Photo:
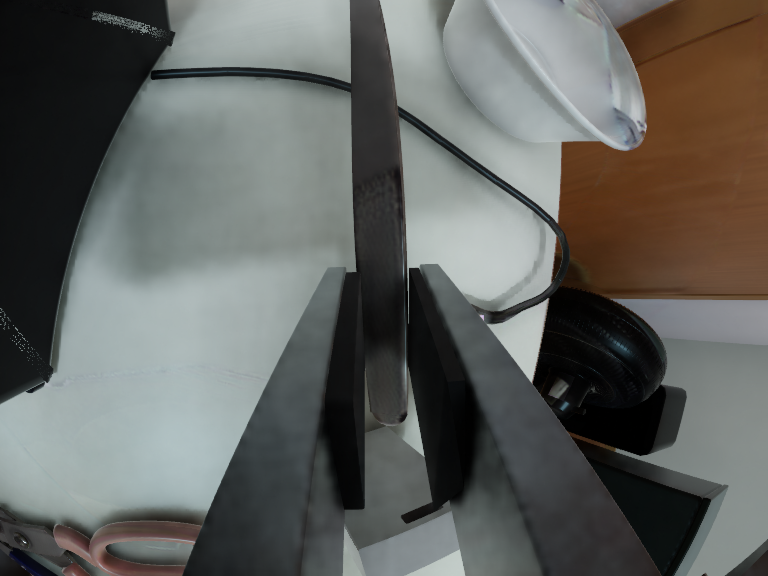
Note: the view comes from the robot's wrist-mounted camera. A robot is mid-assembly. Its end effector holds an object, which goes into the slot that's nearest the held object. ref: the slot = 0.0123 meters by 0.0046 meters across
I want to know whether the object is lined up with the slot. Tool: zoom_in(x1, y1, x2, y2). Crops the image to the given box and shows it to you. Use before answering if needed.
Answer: zoom_in(260, 266, 570, 576)
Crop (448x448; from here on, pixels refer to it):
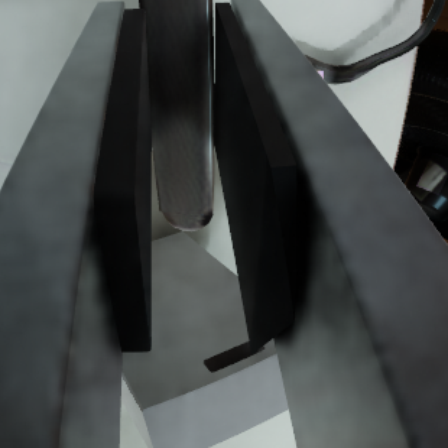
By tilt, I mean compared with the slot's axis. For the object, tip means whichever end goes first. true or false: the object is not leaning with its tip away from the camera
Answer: false
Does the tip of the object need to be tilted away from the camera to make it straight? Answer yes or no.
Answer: no
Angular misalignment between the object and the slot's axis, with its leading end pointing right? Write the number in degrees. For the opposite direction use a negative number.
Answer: -4
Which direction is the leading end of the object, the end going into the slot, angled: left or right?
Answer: left
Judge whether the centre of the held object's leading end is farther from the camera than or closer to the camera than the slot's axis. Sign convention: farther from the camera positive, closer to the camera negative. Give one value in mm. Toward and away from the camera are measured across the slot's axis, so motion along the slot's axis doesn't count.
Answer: 3.0
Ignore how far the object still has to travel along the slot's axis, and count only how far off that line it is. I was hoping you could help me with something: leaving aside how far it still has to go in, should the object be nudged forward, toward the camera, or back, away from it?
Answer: forward
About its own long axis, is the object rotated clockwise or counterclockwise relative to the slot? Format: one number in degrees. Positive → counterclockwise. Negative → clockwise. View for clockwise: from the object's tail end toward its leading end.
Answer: -37
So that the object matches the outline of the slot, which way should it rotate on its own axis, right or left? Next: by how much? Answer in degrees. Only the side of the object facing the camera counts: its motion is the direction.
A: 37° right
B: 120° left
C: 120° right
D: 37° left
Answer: A
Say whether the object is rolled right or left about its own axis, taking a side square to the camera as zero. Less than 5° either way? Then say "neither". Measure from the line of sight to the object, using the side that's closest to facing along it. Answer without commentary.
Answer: left
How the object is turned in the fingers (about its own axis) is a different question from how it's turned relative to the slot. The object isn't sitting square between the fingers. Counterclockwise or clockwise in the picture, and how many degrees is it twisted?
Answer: Clockwise, 14°
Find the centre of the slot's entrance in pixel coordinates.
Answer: (234, 355)
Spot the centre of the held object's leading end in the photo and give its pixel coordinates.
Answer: (188, 231)
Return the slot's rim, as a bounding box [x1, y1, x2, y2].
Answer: [201, 338, 266, 373]
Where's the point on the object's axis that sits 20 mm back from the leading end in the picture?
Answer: (181, 130)
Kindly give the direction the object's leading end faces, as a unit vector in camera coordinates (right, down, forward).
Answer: [0.06, 0.98, 0.20]
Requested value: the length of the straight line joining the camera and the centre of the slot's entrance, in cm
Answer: 10.4 cm
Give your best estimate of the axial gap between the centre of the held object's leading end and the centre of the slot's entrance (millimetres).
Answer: 28.7
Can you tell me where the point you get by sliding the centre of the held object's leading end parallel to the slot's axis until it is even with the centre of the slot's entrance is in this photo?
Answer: (208, 350)
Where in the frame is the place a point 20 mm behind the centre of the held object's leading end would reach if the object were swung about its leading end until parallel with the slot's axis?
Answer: (171, 125)
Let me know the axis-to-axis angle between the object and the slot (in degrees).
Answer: 10
